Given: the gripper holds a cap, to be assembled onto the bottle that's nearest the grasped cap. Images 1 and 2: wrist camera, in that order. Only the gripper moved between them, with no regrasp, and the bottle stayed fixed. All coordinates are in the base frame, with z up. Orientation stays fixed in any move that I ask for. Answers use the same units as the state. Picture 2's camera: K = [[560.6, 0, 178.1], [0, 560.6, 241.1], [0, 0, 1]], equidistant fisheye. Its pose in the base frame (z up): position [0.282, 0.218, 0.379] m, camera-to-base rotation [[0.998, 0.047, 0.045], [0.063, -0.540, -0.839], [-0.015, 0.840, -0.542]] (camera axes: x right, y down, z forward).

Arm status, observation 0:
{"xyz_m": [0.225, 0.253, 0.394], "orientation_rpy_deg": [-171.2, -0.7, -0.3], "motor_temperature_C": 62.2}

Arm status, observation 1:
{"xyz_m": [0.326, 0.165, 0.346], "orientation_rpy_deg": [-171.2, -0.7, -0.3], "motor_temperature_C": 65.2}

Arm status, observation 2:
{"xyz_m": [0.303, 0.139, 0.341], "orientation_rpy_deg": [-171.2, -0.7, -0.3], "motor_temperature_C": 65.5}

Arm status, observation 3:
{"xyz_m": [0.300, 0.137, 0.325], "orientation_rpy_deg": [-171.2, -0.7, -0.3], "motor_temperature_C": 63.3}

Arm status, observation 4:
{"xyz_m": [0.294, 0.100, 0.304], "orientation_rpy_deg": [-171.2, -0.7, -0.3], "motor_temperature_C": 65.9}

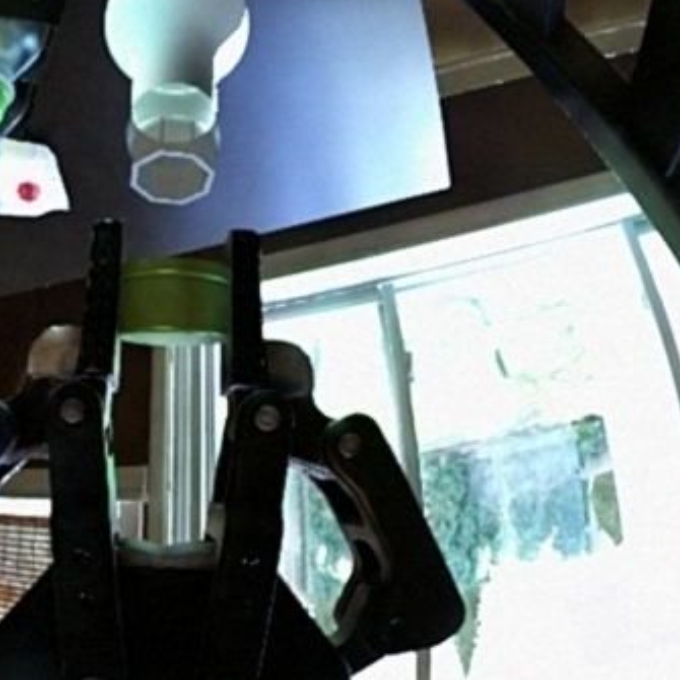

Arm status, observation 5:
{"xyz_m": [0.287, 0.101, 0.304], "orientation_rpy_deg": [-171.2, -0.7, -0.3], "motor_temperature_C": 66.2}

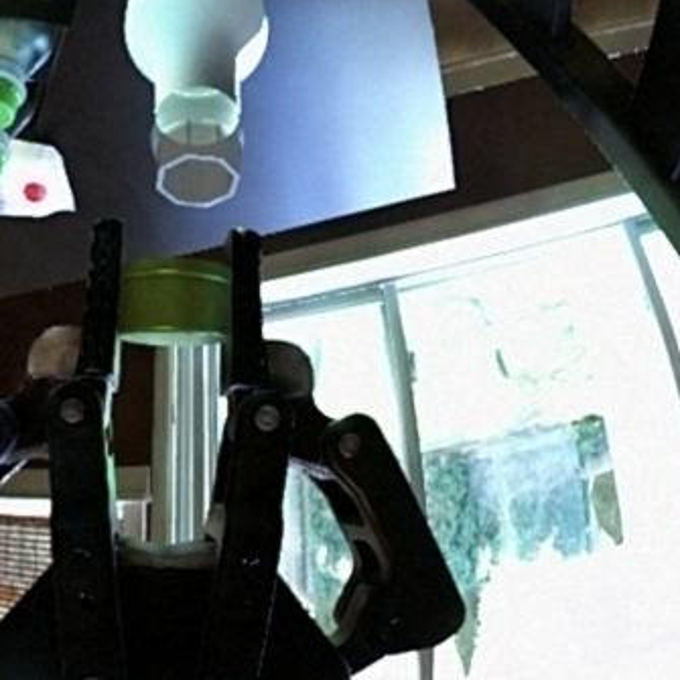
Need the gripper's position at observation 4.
[0.294, 0.100, 0.304]

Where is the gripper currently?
[0.287, 0.101, 0.304]

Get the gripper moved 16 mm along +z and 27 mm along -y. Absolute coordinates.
[0.287, 0.074, 0.320]
